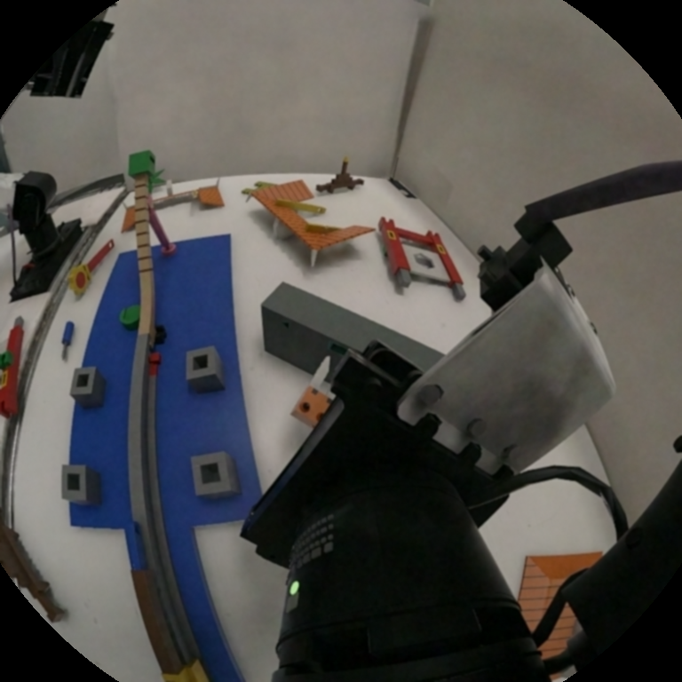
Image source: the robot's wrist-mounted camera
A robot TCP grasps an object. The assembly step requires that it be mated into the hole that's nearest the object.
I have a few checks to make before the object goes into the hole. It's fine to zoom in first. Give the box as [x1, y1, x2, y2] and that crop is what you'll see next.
[250, 320, 380, 450]
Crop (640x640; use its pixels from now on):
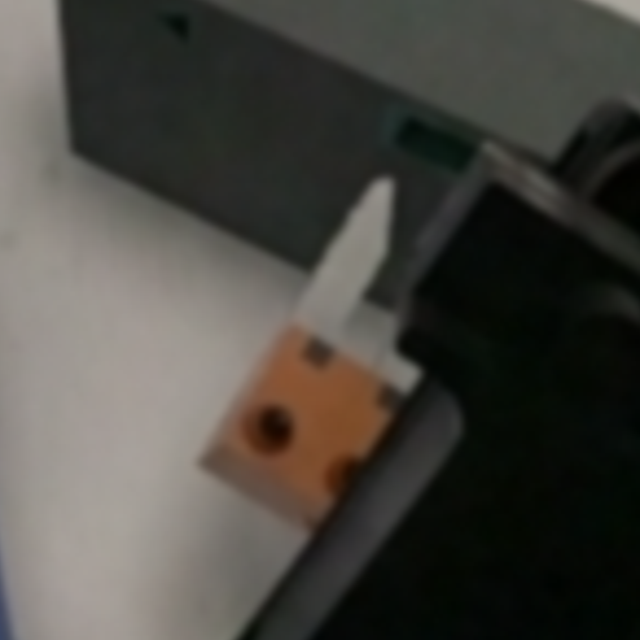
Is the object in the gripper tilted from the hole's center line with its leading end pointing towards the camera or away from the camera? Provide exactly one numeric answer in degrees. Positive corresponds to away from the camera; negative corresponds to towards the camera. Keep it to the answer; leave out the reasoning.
-5
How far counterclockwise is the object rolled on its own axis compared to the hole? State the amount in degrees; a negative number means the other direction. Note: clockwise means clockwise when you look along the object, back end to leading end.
-16
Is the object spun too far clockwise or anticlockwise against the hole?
clockwise
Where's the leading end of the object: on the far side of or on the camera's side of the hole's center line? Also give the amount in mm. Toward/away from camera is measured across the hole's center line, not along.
Far side, 0.5 mm
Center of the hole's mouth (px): (464, 159)
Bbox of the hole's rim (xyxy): [390, 108, 542, 209]
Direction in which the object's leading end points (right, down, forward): [0.43, -0.72, 0.54]
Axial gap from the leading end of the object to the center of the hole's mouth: 12.5 mm
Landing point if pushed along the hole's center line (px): (463, 161)
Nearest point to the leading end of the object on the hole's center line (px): (432, 215)
